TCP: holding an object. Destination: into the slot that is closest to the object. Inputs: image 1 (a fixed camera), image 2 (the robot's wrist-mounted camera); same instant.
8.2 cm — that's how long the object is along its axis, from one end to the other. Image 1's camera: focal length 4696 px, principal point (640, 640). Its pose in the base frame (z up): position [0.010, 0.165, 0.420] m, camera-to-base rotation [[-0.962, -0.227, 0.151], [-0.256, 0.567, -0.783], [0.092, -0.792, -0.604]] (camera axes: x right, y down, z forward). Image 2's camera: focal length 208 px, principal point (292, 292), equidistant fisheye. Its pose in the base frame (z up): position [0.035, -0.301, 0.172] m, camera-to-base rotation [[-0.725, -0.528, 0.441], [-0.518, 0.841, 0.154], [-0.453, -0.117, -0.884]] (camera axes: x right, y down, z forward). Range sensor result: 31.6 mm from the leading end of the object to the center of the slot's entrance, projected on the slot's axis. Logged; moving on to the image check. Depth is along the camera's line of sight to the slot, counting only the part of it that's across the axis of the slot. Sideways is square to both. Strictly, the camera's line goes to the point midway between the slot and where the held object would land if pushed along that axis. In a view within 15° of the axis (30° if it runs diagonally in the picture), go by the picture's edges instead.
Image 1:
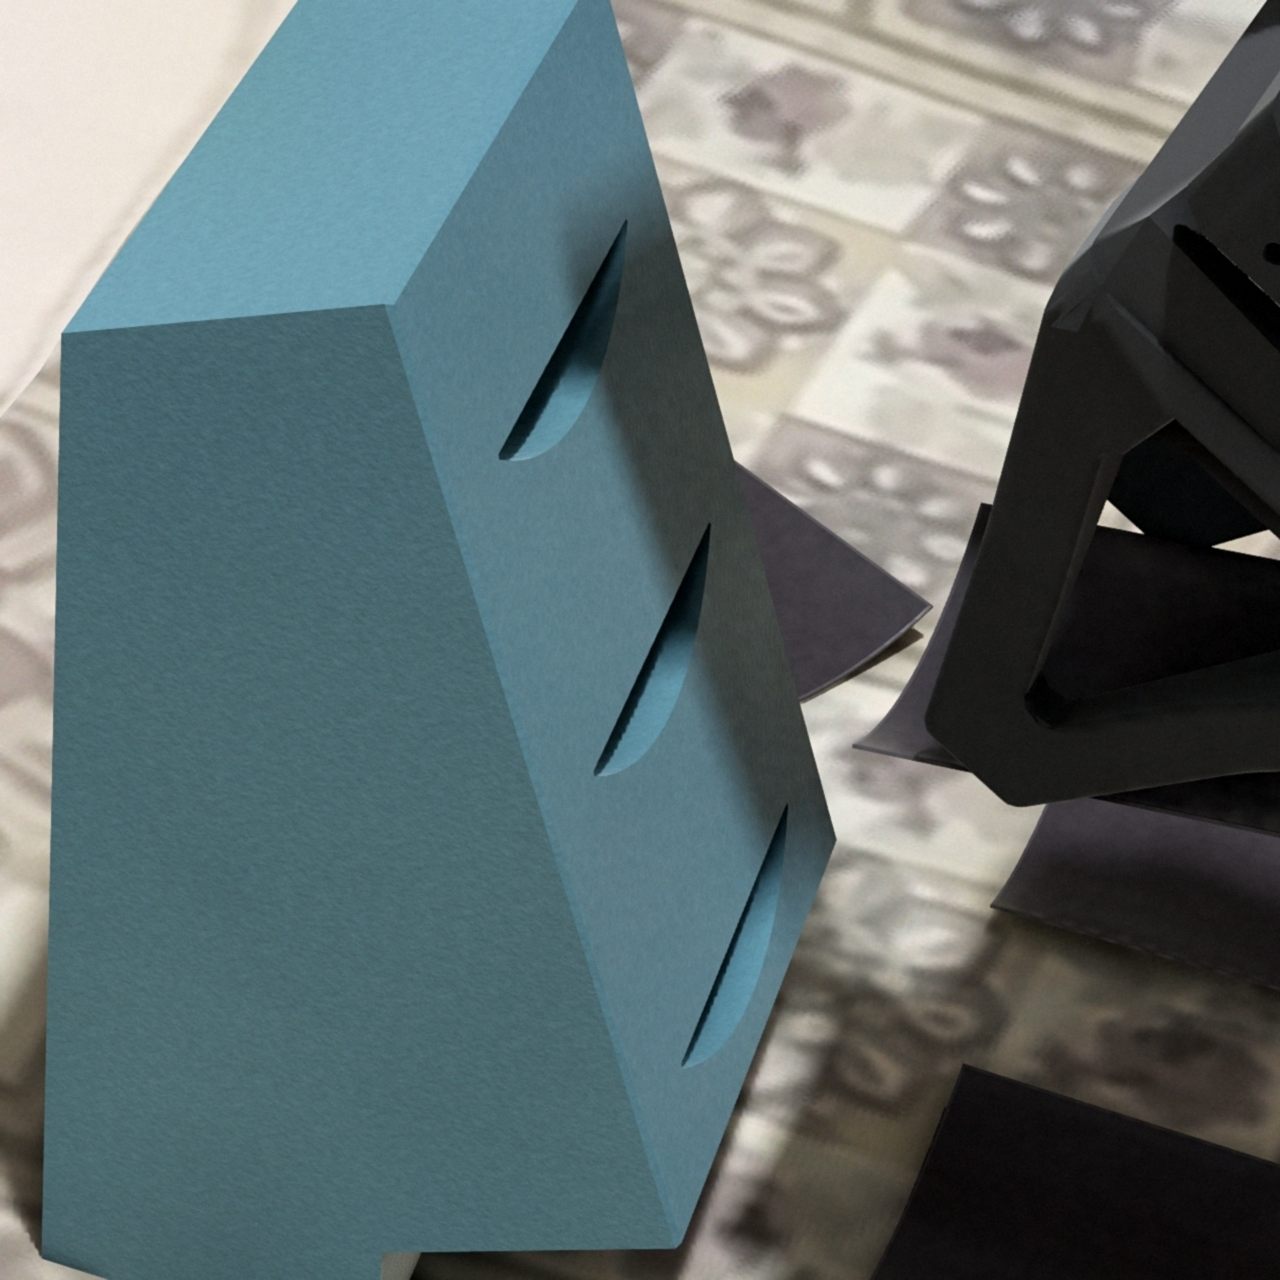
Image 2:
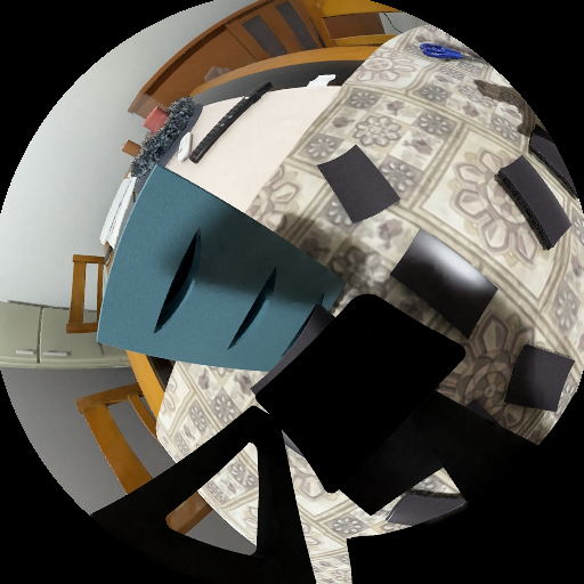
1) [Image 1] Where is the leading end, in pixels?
(918, 643)
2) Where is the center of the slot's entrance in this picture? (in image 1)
(663, 675)
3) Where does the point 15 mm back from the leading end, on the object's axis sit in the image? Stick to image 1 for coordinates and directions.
(1043, 668)
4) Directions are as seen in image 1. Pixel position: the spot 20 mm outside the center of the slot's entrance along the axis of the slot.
(824, 665)
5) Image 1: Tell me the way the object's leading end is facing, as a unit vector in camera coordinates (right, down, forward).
[-0.94, -0.19, 0.28]
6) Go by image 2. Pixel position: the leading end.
(284, 350)
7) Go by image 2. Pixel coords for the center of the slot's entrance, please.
(256, 313)
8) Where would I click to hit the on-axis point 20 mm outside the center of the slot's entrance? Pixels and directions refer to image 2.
(273, 336)
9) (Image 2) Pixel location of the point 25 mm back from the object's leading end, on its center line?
(325, 395)
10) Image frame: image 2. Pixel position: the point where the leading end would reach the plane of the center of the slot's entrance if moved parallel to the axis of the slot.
(254, 311)
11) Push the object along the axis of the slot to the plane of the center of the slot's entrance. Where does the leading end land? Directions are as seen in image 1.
(661, 659)
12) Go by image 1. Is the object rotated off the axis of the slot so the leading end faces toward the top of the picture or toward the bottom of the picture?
up
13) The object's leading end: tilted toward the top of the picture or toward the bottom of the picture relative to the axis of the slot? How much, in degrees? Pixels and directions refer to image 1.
15° up
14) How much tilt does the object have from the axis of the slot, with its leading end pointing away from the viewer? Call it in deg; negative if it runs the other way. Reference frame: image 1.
-4
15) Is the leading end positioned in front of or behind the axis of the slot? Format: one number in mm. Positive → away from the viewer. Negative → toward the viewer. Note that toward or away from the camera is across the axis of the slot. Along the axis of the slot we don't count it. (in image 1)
-0.4
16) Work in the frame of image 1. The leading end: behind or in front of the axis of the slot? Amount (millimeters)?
0.4 mm in front
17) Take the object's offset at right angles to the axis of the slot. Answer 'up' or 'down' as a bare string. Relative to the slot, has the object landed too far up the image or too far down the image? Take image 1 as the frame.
up
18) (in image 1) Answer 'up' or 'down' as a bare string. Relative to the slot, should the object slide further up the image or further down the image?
down
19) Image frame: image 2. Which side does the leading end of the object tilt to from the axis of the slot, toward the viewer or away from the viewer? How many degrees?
15° toward
